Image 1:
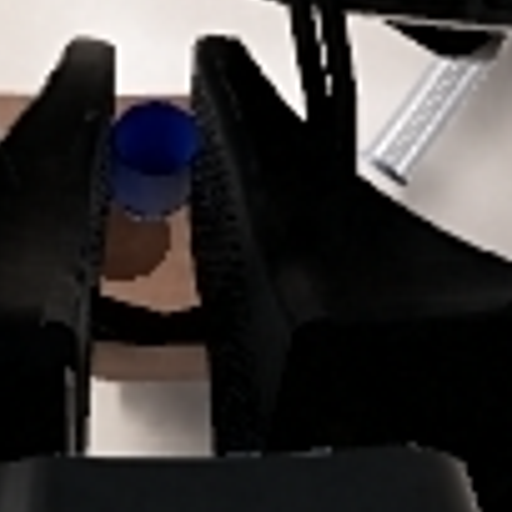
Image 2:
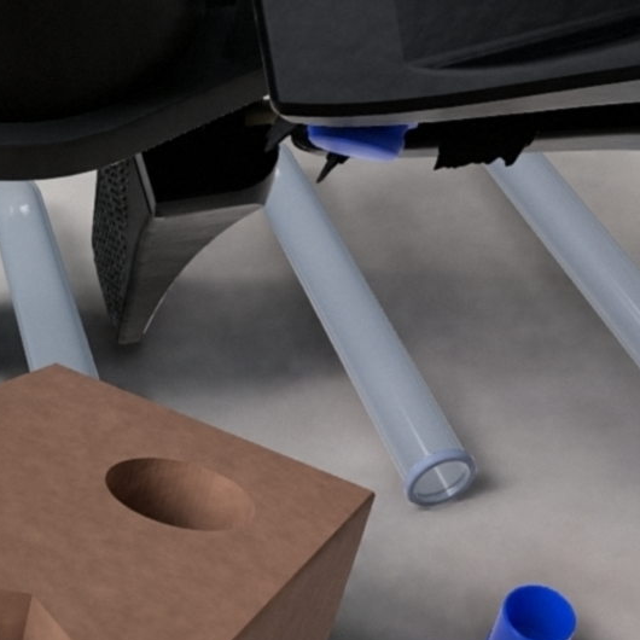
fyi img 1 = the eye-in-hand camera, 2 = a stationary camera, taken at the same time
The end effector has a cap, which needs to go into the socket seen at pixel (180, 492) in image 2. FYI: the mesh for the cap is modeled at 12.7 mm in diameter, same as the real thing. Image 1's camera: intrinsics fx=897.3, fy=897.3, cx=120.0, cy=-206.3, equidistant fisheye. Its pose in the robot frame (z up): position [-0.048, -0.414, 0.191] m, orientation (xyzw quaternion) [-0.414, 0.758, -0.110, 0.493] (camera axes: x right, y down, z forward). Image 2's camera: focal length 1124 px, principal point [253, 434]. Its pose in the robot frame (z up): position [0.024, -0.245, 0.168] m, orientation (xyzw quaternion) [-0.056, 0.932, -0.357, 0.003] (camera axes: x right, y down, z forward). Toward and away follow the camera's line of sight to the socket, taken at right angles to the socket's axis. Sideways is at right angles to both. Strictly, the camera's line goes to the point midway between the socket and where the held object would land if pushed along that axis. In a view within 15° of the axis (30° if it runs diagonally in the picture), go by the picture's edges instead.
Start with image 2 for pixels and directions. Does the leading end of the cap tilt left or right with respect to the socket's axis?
right

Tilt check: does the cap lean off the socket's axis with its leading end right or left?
right

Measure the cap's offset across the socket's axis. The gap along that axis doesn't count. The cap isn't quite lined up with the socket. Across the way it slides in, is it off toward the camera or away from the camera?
away

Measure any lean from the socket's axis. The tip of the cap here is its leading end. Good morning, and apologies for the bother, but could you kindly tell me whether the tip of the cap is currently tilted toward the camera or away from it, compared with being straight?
Toward

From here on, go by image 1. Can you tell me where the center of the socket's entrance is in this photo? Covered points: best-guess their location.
[124, 237]

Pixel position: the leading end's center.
[150, 191]

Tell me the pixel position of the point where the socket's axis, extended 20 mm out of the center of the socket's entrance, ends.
[99, 204]

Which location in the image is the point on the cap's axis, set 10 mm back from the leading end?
[154, 159]

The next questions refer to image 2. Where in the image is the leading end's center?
[352, 151]

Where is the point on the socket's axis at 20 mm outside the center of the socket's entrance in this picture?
[222, 329]

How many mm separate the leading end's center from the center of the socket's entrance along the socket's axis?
40.5 mm

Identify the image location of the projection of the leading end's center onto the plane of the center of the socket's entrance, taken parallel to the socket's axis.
[260, 475]

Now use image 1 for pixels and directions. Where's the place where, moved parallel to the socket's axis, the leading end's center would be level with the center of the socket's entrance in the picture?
[191, 262]

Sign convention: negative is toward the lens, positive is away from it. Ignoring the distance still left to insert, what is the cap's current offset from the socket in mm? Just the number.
-11.5

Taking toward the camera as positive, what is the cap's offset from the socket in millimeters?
11.5 mm
